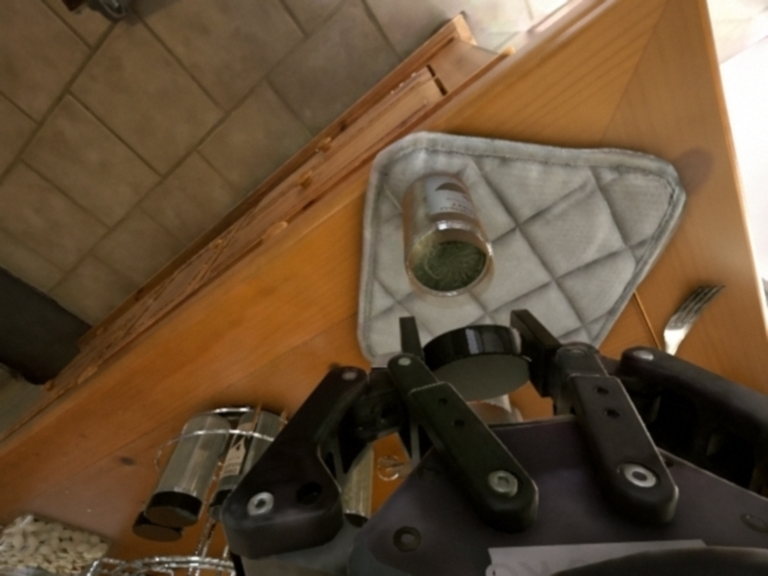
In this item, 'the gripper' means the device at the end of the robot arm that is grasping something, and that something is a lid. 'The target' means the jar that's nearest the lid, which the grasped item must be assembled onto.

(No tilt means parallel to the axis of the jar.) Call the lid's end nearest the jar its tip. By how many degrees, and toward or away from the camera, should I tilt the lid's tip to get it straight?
15 degrees, away from the camera.
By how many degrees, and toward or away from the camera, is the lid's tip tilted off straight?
15 degrees, toward the camera.
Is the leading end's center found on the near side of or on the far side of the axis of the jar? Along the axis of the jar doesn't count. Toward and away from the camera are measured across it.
Far side
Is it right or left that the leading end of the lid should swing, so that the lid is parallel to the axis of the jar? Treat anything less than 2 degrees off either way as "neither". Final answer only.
neither
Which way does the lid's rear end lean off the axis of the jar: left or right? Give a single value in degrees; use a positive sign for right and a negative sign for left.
0
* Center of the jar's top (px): (451, 276)
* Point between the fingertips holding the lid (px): (462, 333)
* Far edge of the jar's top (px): (458, 308)
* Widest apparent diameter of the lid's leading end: 110 px
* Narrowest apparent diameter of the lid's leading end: 51 px
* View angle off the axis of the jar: 35 degrees
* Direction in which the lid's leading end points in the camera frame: [-0.05, -0.77, 0.63]
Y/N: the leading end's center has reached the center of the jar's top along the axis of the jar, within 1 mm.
No
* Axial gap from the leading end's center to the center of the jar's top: 34.7 mm
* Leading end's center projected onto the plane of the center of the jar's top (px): (459, 301)
